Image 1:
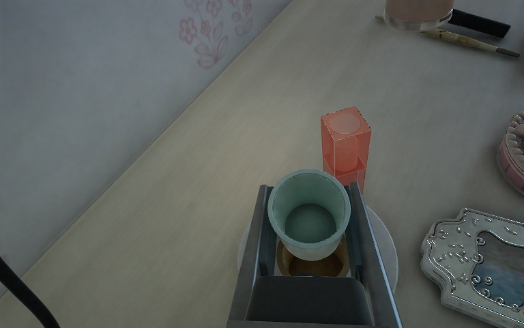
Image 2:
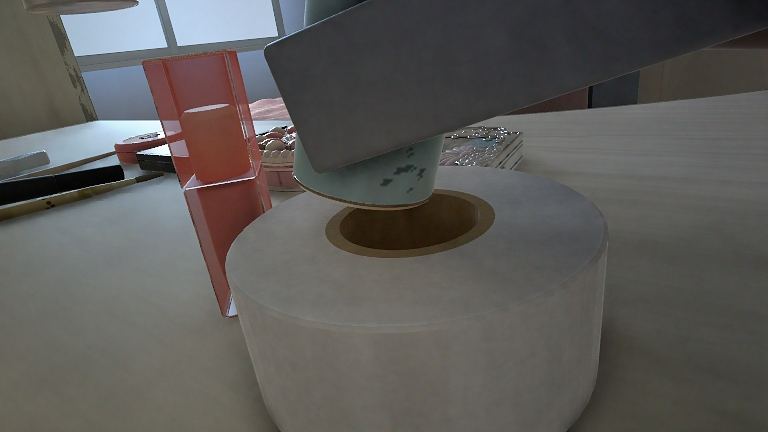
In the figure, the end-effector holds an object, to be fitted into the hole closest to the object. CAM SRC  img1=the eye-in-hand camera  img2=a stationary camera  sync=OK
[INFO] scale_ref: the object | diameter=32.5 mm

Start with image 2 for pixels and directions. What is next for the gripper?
Tilt the object's top 16° to the left, pivoting on its bottom. Move the object 10 mm to the right and 1 mm nearer to the camera. Then push it straight in.
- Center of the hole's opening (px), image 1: (313, 253)
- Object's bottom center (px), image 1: (310, 229)
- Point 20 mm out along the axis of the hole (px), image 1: (310, 237)
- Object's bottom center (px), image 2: (363, 185)
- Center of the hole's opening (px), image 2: (408, 217)
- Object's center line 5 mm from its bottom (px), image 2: (366, 164)
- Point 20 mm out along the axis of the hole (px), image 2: (399, 134)
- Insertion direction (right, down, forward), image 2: [0.12, 0.92, 0.38]
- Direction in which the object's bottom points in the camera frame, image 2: [-0.15, 0.92, 0.37]
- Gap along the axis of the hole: 9 mm
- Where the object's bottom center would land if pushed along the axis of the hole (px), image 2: (368, 221)
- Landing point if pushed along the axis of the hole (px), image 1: (311, 236)
